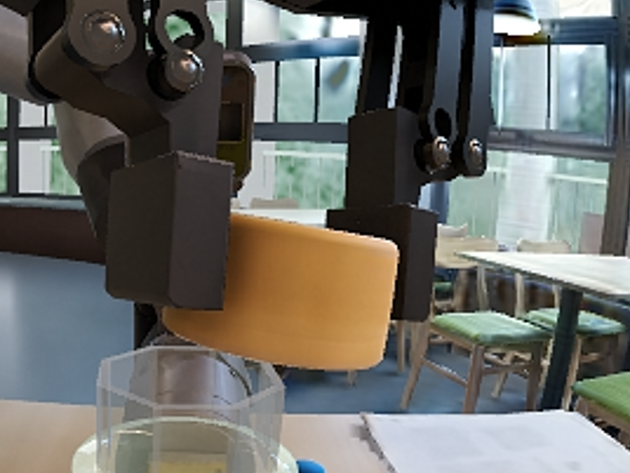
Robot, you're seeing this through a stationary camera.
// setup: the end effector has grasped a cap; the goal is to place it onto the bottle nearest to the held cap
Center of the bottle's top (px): (188,373)
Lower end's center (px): (272,338)
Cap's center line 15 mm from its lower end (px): (290,232)
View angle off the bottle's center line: 70°
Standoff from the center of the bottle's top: 0.0038 m
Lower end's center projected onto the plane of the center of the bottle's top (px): (270,364)
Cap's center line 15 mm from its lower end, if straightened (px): (279,232)

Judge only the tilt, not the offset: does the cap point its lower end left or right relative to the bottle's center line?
Left

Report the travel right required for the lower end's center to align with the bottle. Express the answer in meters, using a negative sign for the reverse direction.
-0.0111

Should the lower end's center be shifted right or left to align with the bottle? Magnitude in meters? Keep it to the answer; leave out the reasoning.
Left, 0.0111 m

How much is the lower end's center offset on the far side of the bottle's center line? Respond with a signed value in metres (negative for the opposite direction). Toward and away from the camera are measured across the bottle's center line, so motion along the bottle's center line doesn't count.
0.0057

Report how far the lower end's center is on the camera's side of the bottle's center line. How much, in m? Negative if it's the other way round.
-0.0057

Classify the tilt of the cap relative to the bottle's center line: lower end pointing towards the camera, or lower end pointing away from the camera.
Towards

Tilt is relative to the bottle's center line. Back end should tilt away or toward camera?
toward
